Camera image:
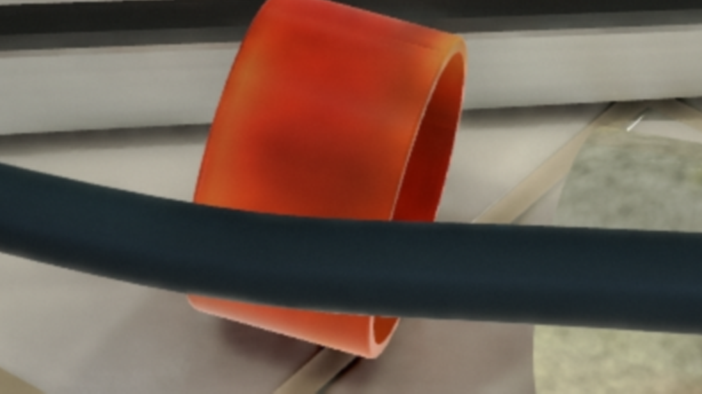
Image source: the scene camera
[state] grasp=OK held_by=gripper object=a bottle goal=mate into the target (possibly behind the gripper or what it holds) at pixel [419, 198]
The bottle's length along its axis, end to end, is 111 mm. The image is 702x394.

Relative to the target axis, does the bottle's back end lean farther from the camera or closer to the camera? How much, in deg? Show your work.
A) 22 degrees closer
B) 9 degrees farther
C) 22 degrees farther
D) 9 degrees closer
If it were straight, the bottle would be seen about 85° from end-on
It's seen about 76° from end-on
Its back end leans 85 - 76 = 9° closer to the camera, so its leading end points farther from the camera
Final answer: D
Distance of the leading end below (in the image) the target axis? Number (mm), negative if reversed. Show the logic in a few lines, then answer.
Leading end at [579, 272], target at [419, 198]
Gap along the axis ≈ 22.5 mm
Pushed straight in, it lands at [409, 226]
Its miss has a component of 29.5 px down in the image
Scale that way ≈ 7.84 px/mm
Offset = 29.5 / 7.84 = 3.8 mm
Final answer: 3.8
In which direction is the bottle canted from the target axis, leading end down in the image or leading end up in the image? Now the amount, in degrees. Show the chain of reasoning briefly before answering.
Leading end at [579, 272]
10 mm back along its center line: [654, 286]
If it were straight, that would be at [655, 293]
The difference has a component of 6.7 px up in the image
At about 7.92 px/mm, that's 6.7 / 7.92 = 0.8 mm
Its back end leans asin(0.8 / 10) = 5° that way, so its leading end points down in the image
Final answer: 5 degrees down
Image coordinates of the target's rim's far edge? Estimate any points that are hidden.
[438, 203]
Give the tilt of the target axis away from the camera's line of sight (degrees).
82
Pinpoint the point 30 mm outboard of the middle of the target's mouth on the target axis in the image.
[644, 260]
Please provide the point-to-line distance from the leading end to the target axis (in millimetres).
4.0
